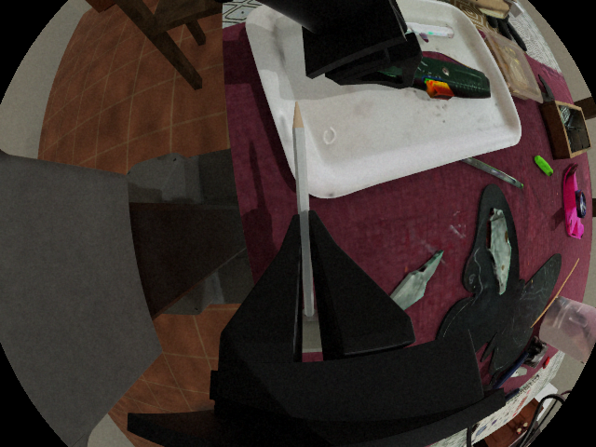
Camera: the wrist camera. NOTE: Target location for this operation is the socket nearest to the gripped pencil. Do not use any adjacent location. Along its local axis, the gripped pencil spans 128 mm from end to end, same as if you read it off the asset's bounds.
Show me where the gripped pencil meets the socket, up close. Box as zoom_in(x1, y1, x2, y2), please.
zoom_in(260, 240, 360, 340)
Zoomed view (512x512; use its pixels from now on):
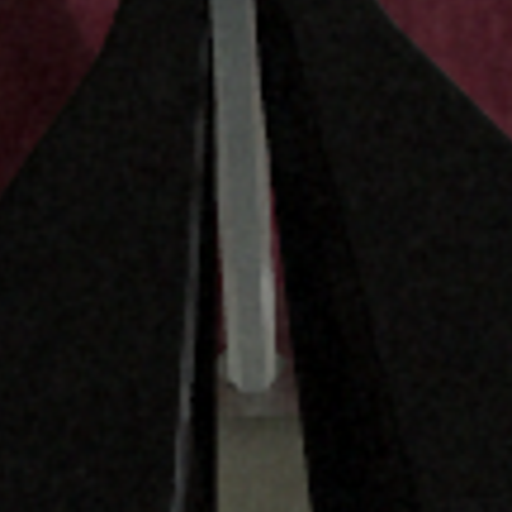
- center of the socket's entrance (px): (249, 364)
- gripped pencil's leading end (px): (252, 377)
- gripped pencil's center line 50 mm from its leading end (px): (234, 32)
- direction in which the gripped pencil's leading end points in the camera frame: [0.07, 0.95, 0.31]
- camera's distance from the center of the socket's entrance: 15.5 cm
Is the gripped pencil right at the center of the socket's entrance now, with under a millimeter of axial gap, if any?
yes
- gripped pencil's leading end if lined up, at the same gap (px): (249, 361)
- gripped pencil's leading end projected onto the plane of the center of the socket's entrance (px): (252, 381)
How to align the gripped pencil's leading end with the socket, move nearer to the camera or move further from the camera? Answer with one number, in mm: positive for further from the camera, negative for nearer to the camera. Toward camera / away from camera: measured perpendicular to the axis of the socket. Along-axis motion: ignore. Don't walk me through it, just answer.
3.4
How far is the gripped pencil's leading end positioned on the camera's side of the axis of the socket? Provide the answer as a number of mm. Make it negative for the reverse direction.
3.4
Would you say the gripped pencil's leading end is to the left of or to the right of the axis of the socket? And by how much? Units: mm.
right, 0.4 mm
